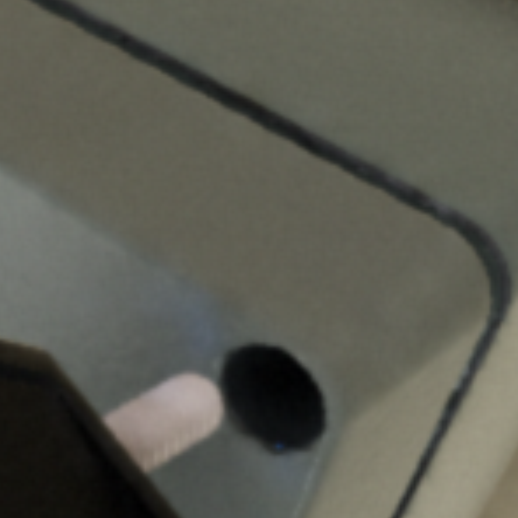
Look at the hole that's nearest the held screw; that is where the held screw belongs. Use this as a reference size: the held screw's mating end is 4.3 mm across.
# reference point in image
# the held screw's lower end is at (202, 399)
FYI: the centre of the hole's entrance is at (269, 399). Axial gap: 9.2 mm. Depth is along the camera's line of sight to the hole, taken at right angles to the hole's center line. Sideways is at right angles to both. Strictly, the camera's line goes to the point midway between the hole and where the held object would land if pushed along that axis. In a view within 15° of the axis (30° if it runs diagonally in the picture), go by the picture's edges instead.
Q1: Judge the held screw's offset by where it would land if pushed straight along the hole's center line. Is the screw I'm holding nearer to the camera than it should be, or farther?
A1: It's nearer than it should be.

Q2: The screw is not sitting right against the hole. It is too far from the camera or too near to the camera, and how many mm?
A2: Too near to the camera, by 4 mm.

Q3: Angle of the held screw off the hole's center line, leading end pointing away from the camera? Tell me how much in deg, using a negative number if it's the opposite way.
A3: 0.0
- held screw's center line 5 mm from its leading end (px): (149, 430)
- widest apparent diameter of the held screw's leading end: 69 px
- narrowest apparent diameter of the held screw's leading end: 47 px
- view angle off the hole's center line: 43.9 degrees
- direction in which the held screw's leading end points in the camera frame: [0.74, -0.38, 0.55]
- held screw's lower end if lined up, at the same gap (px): (190, 462)
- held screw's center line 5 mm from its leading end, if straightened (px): (154, 435)
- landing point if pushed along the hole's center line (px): (283, 338)
